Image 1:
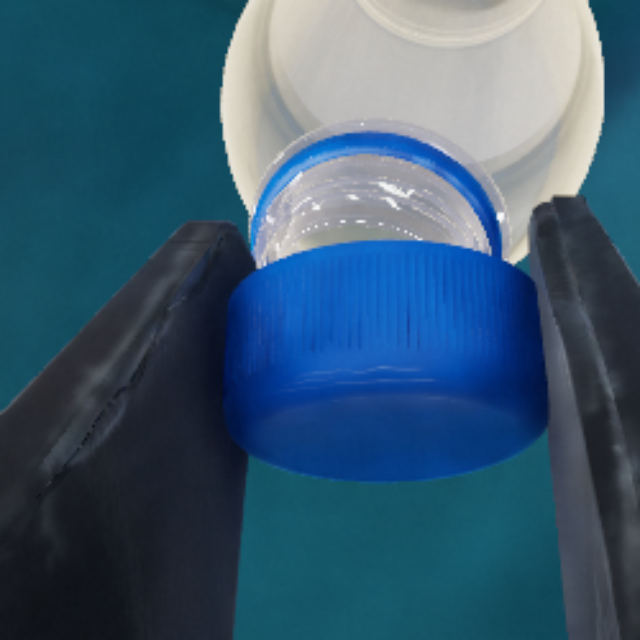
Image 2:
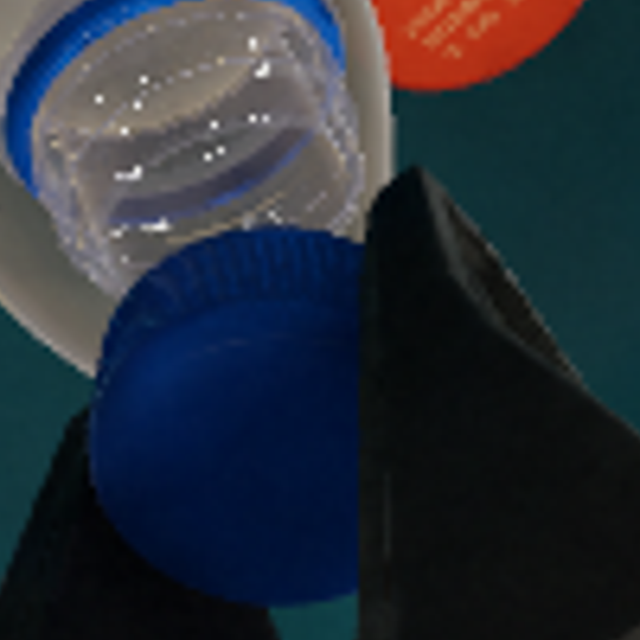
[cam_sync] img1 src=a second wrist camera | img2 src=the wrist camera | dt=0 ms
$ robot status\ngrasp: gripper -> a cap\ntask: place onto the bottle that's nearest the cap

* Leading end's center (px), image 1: (385, 316)
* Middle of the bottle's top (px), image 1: (361, 312)
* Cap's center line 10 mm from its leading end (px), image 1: (387, 413)
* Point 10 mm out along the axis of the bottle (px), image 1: (348, 367)
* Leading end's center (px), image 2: (281, 380)
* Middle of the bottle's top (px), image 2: (227, 218)
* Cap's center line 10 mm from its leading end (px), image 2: (275, 453)
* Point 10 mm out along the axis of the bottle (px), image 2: (268, 310)
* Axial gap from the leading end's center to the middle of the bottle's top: 11 mm
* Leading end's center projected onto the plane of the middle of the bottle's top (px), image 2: (236, 277)
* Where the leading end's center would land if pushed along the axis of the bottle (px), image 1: (397, 256)

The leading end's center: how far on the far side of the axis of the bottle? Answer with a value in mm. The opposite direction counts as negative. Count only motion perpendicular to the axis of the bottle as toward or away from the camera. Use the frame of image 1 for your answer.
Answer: -8

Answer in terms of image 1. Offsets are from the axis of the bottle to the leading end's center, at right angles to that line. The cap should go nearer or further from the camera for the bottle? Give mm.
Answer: Further, 8 mm.

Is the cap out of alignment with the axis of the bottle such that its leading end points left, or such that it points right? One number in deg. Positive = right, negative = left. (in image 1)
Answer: -12

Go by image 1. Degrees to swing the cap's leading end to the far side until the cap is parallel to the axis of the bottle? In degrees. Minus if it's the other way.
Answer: 28

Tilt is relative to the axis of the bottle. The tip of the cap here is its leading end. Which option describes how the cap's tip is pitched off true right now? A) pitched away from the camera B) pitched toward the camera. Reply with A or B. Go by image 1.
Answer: B

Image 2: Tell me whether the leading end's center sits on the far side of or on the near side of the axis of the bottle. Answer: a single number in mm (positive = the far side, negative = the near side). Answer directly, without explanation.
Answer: 8

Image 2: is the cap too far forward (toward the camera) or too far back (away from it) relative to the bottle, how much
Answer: too far back, 8 mm
